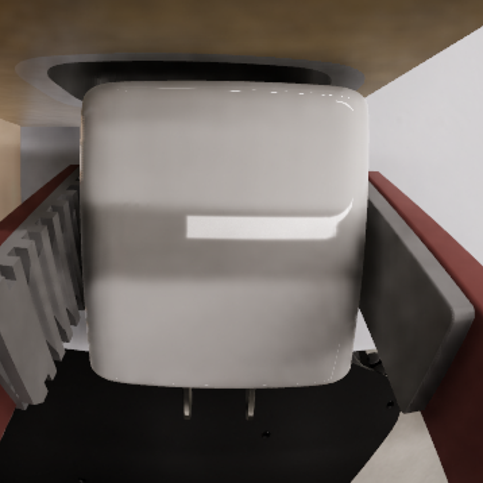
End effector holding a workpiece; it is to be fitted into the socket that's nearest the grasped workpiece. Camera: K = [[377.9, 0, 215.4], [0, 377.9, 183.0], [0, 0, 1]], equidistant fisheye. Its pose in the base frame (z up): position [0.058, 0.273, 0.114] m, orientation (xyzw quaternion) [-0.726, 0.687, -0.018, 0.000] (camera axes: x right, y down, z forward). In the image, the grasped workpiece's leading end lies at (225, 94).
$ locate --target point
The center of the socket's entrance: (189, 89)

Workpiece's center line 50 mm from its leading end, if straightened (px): (216, 366)
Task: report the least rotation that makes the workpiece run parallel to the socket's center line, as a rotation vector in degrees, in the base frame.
[0, 4, -1]
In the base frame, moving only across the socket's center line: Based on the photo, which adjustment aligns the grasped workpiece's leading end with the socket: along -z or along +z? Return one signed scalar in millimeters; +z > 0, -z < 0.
-5.6
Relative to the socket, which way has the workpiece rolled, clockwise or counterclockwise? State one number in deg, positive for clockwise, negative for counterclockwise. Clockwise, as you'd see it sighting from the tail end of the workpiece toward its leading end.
-2
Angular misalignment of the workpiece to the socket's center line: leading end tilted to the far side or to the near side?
Near side
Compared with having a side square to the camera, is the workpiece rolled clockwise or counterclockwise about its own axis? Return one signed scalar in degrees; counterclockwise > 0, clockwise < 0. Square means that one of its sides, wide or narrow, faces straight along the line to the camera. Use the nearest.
-1
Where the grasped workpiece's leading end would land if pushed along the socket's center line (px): (225, 82)
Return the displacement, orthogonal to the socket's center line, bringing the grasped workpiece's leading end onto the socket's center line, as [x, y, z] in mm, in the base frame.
[-0.2, 6.8, -5.6]
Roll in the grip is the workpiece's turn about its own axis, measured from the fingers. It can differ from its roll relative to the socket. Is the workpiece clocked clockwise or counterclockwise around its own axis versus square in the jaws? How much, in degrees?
Clockwise, 1 deg
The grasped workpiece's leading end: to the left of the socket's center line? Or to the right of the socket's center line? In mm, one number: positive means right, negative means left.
6.7
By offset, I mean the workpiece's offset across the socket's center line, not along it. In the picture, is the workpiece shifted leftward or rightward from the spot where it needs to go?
It's shifted rightward.
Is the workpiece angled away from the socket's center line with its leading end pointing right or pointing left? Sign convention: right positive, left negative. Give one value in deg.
-1
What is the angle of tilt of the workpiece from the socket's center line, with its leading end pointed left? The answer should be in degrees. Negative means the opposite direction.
1
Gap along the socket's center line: 2.4 mm
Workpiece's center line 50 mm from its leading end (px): (220, 358)
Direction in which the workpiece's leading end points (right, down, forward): [0.02, -1.00, -0.04]
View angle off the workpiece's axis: 79 deg
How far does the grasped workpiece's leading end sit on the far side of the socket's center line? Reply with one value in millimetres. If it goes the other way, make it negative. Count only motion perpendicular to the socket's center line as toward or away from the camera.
-5.6
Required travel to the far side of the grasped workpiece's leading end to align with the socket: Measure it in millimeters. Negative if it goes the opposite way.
5.6
